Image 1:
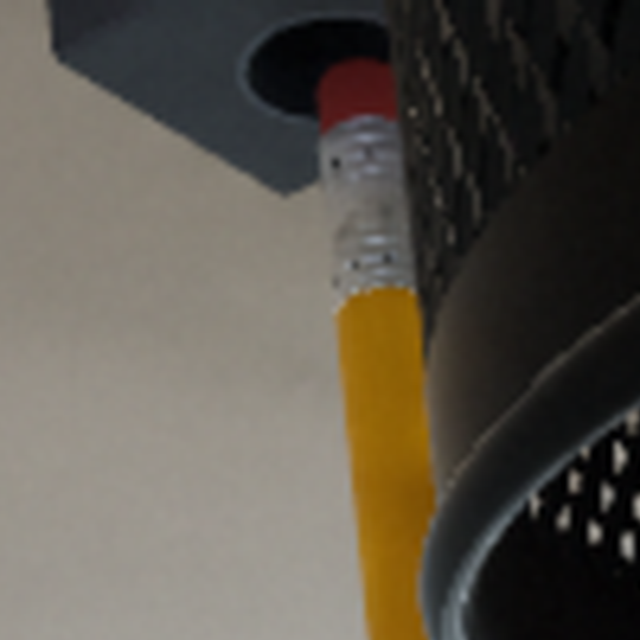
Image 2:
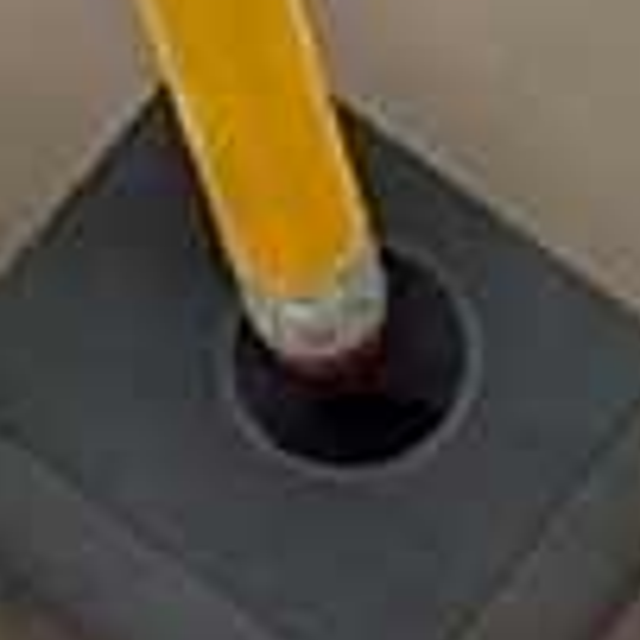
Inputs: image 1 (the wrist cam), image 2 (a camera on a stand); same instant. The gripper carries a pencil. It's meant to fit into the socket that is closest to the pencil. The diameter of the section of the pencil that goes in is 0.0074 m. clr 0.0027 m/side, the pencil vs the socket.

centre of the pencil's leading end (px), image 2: (324, 316)
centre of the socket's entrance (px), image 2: (349, 355)
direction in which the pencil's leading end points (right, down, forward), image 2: [-0.02, 0.39, 0.92]
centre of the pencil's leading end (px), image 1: (360, 83)
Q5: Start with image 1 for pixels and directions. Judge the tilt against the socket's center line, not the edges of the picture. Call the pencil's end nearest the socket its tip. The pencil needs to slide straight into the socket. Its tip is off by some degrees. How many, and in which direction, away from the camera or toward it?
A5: 3.6 degrees, away from the camera.
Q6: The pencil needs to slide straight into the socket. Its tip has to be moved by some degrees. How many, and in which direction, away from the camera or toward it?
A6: 3.6 degrees, toward the camera.
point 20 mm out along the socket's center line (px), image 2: (335, 233)
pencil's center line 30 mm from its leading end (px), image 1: (402, 494)
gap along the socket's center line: 1.5 mm
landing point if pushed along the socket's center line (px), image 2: (325, 325)
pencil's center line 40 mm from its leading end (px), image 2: (245, 78)
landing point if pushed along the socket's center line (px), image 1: (358, 62)
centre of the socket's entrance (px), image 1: (332, 70)
